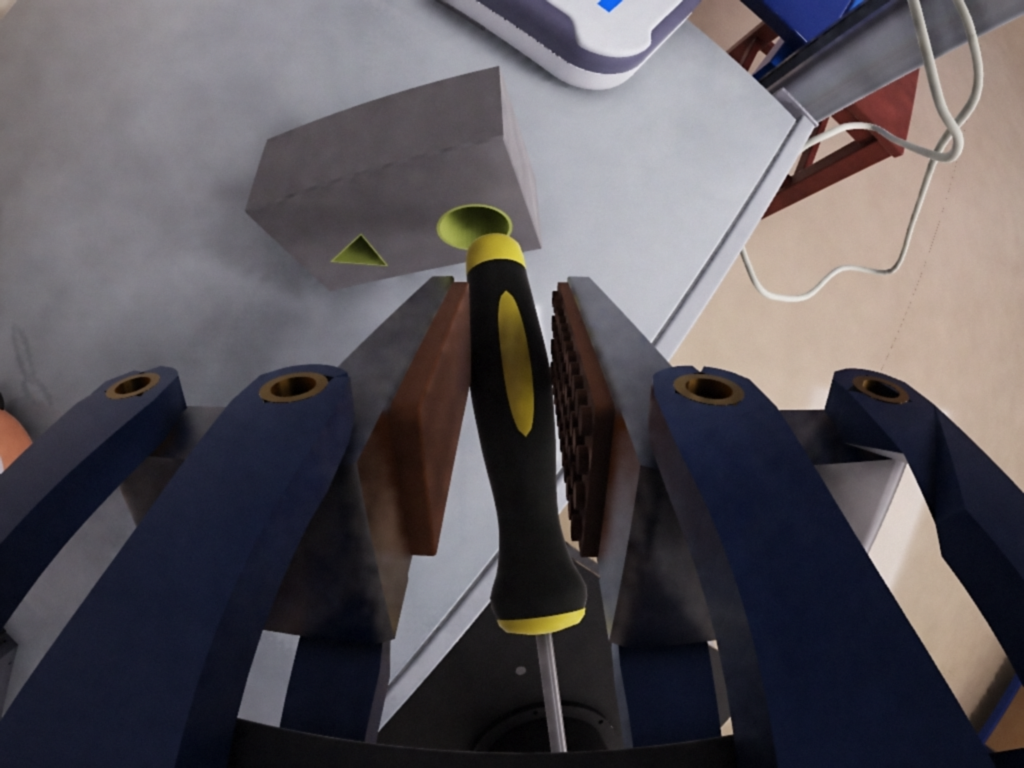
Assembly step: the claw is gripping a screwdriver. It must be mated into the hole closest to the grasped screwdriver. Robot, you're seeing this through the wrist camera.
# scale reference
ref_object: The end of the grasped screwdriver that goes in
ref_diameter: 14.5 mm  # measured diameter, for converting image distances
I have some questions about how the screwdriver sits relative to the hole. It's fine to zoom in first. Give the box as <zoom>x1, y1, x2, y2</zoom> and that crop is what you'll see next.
<zoom>250, 140, 650, 540</zoom>
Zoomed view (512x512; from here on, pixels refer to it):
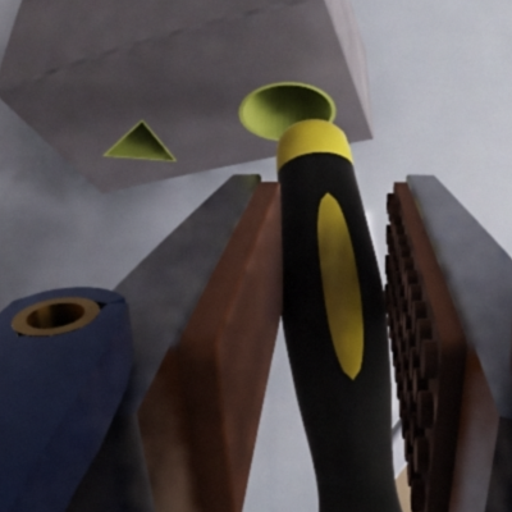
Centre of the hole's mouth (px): (287, 113)
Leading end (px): (310, 132)
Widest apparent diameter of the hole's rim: 88 px
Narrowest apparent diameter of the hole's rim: 53 px
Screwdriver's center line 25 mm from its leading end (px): (325, 253)
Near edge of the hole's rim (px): (286, 85)
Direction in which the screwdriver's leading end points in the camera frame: [-0.12, -0.93, 0.35]
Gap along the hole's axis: 9 mm
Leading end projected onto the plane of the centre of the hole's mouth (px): (308, 94)
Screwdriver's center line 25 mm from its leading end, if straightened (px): (315, 254)
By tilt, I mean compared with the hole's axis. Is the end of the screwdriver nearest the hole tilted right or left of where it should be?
left
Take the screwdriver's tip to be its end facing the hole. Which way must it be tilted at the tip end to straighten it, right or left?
right
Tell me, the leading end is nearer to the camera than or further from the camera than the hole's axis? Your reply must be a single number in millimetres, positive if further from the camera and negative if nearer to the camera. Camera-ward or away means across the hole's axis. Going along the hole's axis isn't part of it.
-6
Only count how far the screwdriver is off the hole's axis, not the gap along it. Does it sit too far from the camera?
No.
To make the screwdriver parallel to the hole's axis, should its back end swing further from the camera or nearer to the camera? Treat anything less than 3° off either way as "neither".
neither
